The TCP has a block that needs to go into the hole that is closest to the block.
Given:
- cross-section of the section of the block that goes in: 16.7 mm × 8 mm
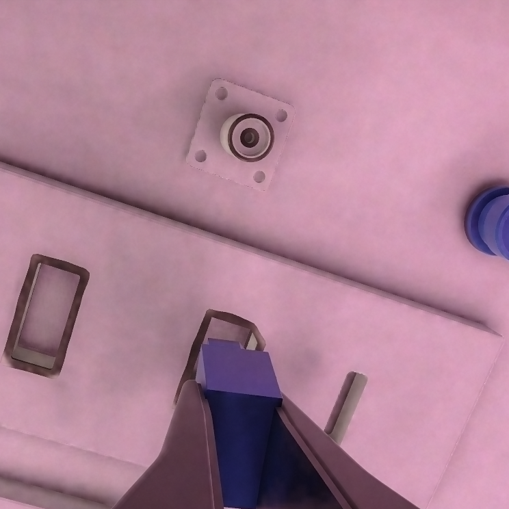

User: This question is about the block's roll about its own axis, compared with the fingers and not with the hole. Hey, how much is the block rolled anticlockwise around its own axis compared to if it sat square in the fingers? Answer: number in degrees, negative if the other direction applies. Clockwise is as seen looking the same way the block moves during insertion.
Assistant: -1.0

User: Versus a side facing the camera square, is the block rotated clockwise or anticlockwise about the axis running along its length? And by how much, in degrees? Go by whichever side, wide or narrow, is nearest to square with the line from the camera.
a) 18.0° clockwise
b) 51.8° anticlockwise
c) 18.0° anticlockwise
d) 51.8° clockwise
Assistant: a

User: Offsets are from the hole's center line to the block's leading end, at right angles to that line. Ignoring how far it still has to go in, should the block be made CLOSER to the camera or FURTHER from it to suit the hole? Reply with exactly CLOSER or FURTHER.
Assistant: FURTHER

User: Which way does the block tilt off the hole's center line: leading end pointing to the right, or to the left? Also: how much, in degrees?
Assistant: Right, 3.3°

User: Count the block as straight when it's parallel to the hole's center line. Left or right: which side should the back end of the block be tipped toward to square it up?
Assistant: Right

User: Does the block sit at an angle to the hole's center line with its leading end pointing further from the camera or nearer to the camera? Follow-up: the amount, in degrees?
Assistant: Nearer, 5.8°

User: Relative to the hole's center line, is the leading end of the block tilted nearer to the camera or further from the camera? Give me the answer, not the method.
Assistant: Nearer

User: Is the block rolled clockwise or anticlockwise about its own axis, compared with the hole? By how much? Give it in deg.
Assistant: Anticlockwise, 10.6°

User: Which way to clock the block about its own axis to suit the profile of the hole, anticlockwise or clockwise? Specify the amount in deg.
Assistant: Clockwise, 10.6°

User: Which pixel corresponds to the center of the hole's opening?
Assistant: (221, 368)

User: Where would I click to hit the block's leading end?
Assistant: (221, 380)

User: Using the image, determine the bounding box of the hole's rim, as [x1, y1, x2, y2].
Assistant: [182, 318, 256, 414]

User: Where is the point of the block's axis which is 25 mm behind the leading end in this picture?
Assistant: (233, 448)

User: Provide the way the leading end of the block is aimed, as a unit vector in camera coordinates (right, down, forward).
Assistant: [-0.05, -0.40, 0.92]

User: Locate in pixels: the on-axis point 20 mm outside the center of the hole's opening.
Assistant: (232, 403)

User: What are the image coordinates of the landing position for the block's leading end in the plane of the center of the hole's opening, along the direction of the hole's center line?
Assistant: (215, 361)
